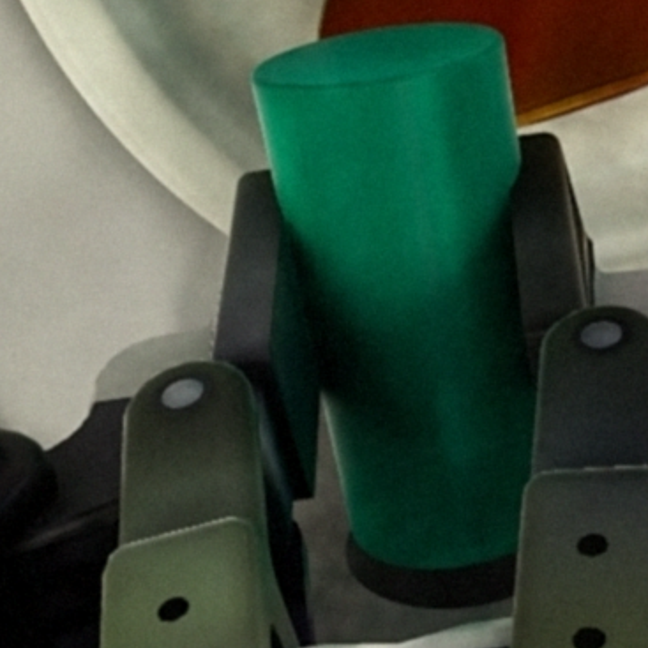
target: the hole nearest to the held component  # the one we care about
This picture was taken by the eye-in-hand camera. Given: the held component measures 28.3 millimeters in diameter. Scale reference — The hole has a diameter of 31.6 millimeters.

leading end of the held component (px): (460, 509)
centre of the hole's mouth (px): (466, 532)
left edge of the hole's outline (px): (345, 552)
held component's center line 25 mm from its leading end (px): (428, 333)
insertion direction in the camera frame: [0.09, 0.87, 0.49]
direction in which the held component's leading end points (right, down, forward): [0.12, 0.89, 0.43]
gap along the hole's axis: 3 mm
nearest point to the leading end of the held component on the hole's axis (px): (462, 510)
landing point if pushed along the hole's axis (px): (464, 531)

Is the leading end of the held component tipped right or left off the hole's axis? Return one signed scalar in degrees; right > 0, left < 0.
1.2

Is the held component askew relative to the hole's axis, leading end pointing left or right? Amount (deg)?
1.2 degrees right

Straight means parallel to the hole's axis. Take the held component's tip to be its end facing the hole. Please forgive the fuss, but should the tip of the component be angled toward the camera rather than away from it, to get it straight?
No

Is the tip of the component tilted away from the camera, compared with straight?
No
